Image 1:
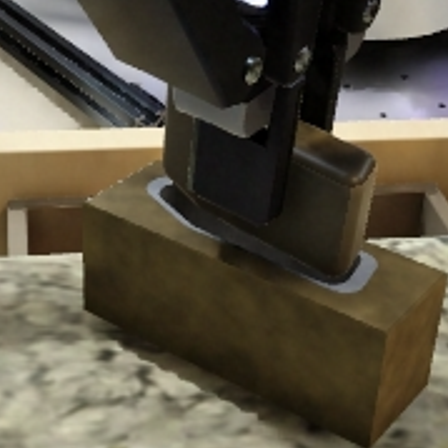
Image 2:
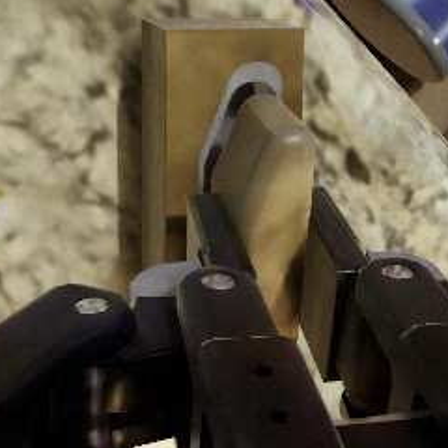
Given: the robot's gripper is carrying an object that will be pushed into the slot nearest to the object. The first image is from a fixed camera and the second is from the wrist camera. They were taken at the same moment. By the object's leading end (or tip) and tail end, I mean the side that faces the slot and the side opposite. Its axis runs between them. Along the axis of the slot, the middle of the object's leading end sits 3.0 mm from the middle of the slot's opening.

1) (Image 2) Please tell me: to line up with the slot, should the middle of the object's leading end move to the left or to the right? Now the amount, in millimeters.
right, 0.2 mm

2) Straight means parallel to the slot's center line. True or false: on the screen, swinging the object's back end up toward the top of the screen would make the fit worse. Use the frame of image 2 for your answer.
False

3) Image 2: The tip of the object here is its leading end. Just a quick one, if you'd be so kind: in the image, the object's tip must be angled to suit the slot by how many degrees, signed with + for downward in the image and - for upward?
+6°

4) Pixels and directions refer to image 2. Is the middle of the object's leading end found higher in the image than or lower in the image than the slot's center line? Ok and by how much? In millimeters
lower, 0.3 mm

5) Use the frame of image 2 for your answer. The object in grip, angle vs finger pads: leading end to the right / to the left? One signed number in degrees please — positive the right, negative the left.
-1

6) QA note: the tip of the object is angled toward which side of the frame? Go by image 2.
Right
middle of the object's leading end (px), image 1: (252, 220)
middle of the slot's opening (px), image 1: (250, 230)
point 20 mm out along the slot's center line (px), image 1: (256, 154)
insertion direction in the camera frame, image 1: [-0.05, 0.84, 0.53]
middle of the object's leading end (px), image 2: (239, 221)
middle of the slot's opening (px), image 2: (237, 215)
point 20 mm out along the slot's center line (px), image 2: (263, 245)
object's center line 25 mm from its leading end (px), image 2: (263, 274)
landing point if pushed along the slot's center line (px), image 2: (235, 217)
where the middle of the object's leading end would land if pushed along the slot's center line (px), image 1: (251, 231)
